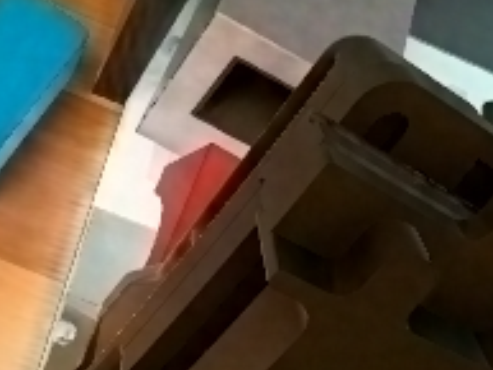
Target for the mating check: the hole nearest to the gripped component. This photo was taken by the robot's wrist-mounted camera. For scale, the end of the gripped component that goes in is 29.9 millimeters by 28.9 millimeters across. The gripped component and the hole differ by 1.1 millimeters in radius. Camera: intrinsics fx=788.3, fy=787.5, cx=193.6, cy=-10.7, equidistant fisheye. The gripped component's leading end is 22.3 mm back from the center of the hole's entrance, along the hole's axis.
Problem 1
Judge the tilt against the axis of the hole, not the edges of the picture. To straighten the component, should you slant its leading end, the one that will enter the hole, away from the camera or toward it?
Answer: away

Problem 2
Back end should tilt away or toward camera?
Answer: toward

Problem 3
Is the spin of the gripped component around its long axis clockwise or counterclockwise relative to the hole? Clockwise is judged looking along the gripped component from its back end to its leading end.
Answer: Clockwise

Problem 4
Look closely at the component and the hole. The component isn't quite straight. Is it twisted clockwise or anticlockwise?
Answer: clockwise

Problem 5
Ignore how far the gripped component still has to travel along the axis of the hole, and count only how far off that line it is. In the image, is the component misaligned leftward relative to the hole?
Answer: Yes

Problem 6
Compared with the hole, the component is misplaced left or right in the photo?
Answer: Left

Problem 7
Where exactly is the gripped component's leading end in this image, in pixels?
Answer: (235, 179)

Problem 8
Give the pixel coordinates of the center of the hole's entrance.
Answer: (266, 116)

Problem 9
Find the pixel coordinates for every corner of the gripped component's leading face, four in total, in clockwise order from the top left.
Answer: (165, 163), (212, 140), (310, 195), (254, 212)

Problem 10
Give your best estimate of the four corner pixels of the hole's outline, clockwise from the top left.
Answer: (238, 61), (342, 118), (291, 165), (196, 114)

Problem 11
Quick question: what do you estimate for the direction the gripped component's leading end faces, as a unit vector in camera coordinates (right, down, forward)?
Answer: [0.36, -0.76, 0.54]

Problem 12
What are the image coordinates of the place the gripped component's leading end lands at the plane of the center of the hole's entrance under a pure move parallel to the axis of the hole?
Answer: (260, 114)

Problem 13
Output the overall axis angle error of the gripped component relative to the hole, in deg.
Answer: 9 deg
